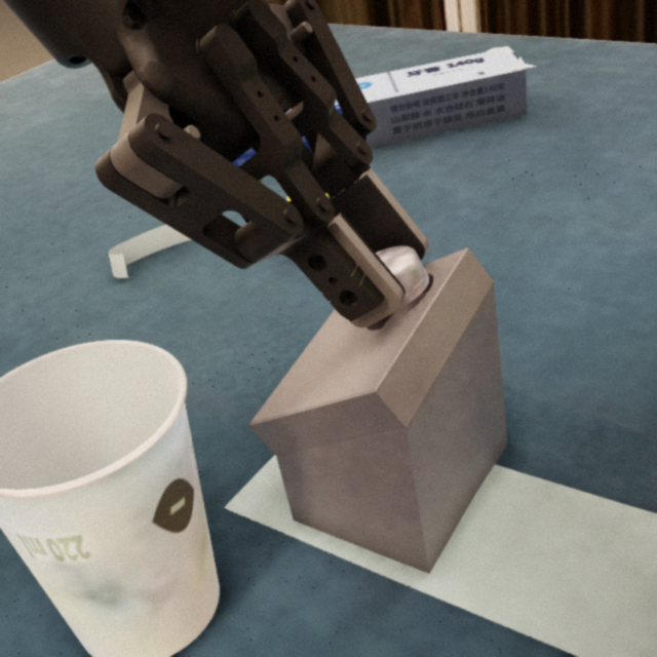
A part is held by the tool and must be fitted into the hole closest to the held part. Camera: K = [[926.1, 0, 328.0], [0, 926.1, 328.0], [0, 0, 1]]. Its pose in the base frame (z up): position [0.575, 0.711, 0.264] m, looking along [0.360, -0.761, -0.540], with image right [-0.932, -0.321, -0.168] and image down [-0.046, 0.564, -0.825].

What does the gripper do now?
Tilt the part's tail end 12° left and 7° farther from the camera, pivoting on its leading end. Then guide it straight in.
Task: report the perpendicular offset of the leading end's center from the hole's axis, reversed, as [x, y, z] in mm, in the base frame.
[0.5, -0.2, -0.3]
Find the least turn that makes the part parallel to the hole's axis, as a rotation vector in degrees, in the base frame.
[-1, 14, 0]
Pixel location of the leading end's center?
x=393, y=293
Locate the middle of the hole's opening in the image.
x=399, y=301
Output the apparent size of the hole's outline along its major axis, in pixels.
84 px
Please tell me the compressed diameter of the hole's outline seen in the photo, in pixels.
27 px
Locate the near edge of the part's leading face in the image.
x=403, y=306
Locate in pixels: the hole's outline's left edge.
x=366, y=327
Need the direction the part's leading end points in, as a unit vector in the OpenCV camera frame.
[0.42, 0.81, 0.42]
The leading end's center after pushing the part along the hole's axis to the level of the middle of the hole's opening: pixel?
x=400, y=301
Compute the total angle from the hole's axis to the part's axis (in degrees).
14°
